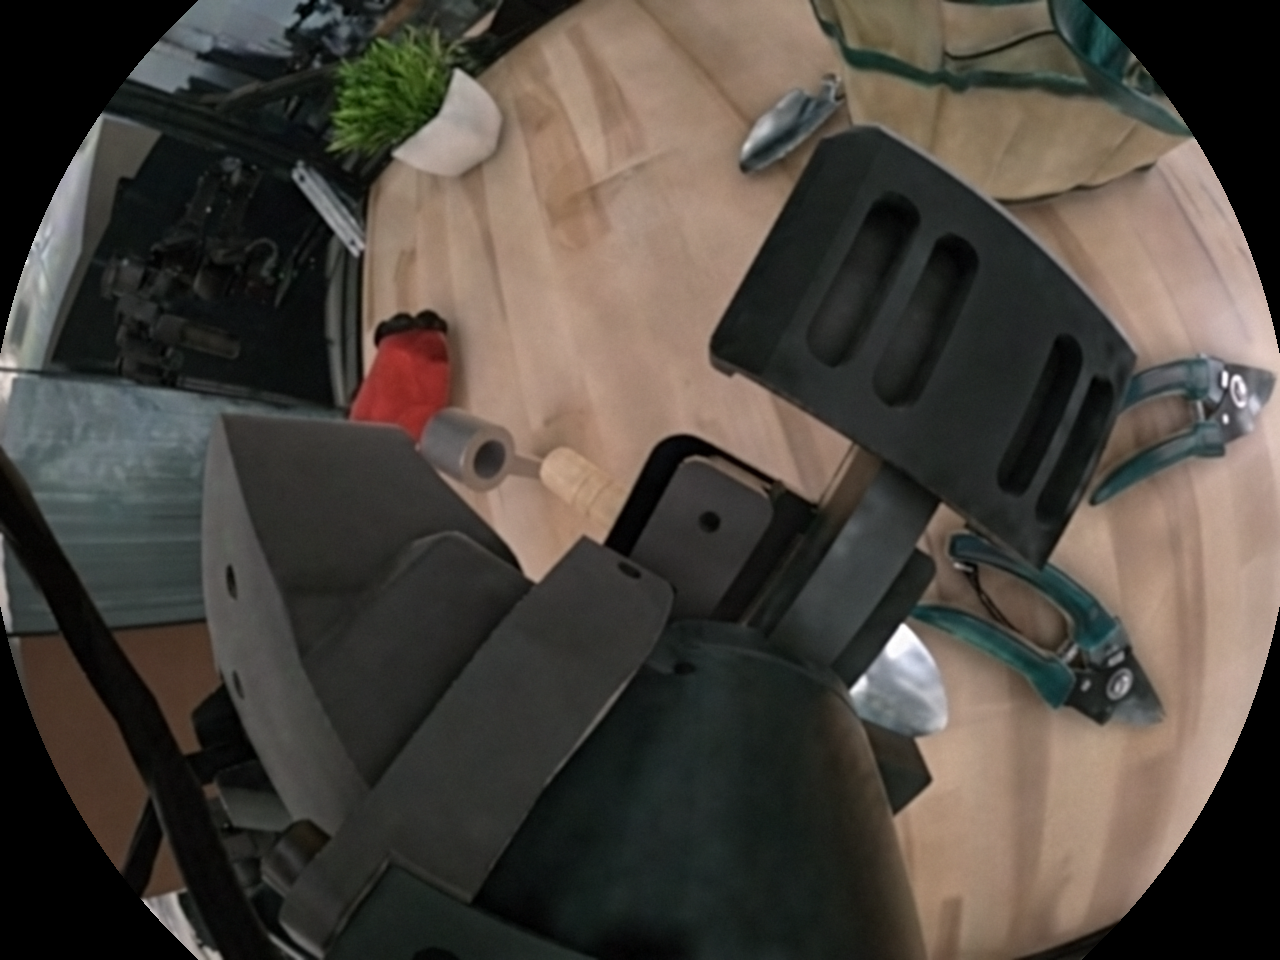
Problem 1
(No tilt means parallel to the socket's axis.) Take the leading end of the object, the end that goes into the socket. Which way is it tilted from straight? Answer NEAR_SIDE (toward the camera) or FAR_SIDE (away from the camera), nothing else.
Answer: NEAR_SIDE
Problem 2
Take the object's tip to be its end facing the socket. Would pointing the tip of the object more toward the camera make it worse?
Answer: Yes
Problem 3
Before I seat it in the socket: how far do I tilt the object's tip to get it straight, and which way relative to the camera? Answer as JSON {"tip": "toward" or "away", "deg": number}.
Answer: {"tip": "away", "deg": 7}
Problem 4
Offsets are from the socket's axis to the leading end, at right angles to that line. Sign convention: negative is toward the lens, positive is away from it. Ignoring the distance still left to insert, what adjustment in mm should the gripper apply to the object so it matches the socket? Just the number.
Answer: -1
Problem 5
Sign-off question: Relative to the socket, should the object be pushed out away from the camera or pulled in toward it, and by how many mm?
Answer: In toward the camera, 1 mm
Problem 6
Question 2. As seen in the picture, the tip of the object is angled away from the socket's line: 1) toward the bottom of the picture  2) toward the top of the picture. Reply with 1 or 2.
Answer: 2
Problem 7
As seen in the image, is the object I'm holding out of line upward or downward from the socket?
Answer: upward
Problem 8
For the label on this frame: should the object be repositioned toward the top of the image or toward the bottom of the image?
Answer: Bottom
